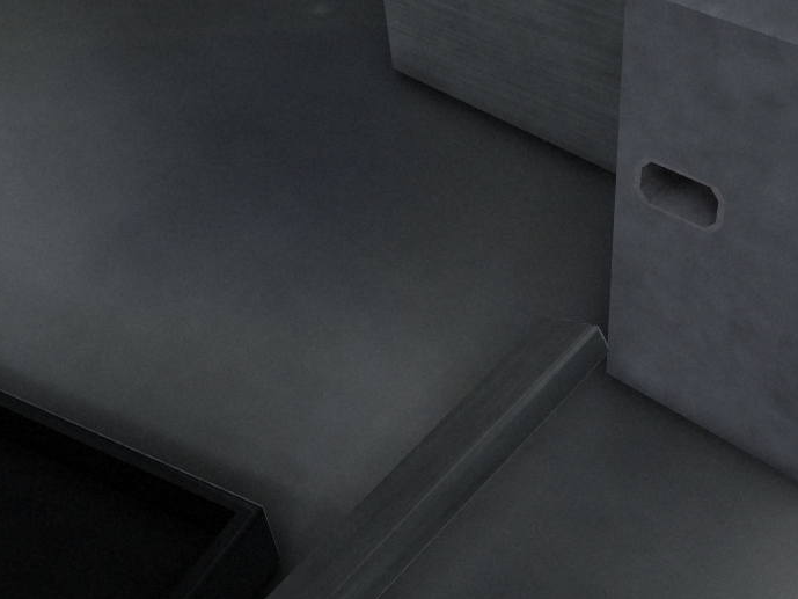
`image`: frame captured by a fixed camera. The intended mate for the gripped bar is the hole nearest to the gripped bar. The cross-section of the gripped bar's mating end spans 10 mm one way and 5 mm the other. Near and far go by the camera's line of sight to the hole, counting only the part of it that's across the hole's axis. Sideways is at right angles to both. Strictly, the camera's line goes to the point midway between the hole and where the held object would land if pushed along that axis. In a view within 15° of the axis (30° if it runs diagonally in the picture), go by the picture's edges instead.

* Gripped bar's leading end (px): (580, 330)
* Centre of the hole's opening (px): (678, 194)
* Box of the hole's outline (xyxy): [640, 163, 718, 226]
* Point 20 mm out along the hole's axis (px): (582, 279)
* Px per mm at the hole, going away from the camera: 5.5
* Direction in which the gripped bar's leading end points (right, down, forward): [0.67, -0.66, 0.34]
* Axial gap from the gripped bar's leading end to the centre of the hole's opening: 2.39 cm
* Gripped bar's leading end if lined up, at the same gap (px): (561, 297)
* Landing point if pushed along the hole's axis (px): (694, 225)
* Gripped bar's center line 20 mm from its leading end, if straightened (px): (470, 431)
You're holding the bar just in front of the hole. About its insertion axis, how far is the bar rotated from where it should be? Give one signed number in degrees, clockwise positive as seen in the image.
-25°
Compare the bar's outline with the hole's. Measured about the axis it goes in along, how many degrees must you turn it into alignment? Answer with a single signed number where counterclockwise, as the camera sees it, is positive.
-25 degrees
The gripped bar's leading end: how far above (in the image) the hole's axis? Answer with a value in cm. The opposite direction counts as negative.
-0.43
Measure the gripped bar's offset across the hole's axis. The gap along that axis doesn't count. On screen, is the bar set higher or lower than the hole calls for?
lower
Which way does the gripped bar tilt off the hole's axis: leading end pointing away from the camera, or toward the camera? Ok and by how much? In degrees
6° toward
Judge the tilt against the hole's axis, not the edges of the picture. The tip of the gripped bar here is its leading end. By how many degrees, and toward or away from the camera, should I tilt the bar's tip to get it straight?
6 degrees, away from the camera.
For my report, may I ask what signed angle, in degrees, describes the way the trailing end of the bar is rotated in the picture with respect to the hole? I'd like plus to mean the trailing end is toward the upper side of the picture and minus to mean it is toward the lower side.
-3°
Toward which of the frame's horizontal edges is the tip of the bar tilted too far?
Toward the top edge
